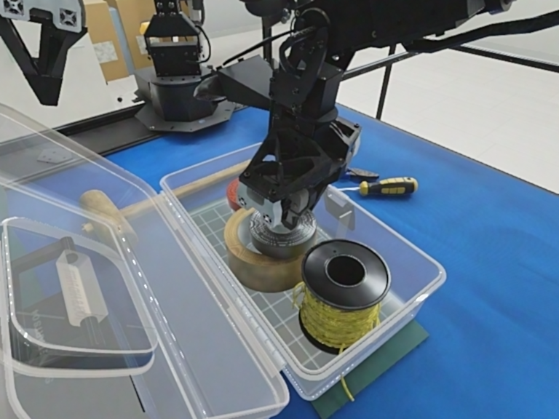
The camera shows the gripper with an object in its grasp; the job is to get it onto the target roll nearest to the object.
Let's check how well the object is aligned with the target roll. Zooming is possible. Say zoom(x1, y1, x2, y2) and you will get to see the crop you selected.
zoom(140, 120, 360, 340)
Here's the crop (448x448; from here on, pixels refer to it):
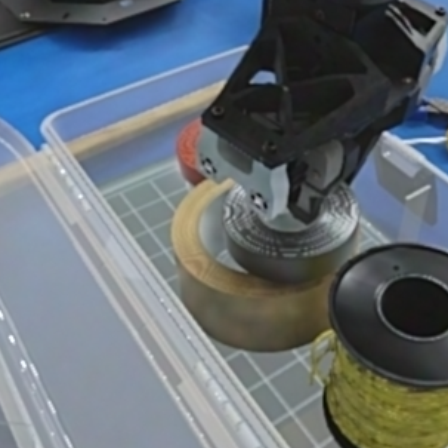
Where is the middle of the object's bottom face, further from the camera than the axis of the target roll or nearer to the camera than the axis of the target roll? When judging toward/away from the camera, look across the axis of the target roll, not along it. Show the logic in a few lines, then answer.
Leading end at [290, 232], target roll at [265, 223]
Gap along the axis ≈ 1.7 mm
Pushed straight on, it lands at [290, 234]
Its miss has a component of 11.3 px nearer to the camera
Scale that way ≈ 1.22 px/mm
Offset = 11.3 / 1.22 = 9.3 mm
Answer: Nearer
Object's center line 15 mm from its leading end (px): [290, 213]
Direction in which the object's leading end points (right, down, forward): [0.02, 0.75, 0.66]
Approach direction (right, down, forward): [0.01, 0.76, 0.66]
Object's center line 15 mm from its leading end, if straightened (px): [290, 213]
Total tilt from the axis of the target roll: 1 degree
